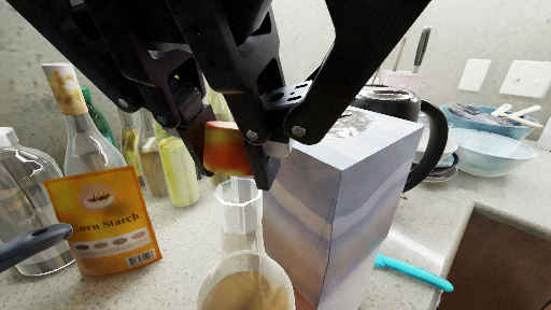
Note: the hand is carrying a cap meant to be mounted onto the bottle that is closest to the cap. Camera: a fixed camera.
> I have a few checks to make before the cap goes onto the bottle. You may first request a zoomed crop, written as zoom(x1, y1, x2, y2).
zoom(160, 130, 280, 250)
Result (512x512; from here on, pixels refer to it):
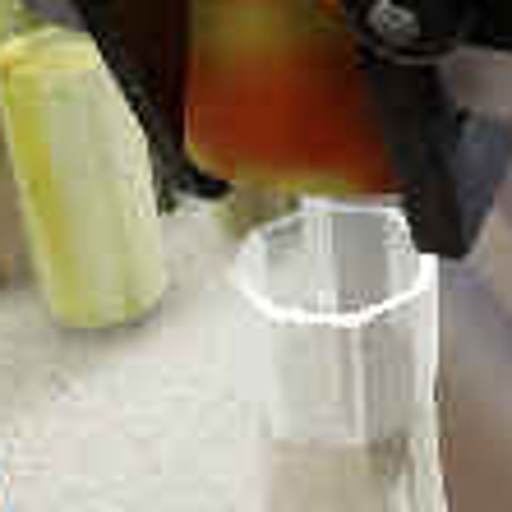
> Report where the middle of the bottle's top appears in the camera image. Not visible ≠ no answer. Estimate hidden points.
(336, 258)
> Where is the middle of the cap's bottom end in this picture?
(311, 160)
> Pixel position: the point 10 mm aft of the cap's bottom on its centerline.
(319, 82)
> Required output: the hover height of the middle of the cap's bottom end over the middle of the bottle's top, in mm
9.5
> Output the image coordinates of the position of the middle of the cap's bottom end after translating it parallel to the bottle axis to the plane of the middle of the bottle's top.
(316, 224)
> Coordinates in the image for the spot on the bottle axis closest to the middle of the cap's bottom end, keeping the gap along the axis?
(332, 192)
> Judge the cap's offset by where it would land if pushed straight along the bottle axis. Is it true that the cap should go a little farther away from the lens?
No
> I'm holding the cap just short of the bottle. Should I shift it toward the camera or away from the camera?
I should shift it toward the camera.
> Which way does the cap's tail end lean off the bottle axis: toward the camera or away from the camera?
Away
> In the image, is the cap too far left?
Yes
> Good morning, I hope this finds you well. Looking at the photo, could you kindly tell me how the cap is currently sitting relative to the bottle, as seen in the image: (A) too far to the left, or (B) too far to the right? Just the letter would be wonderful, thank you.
A
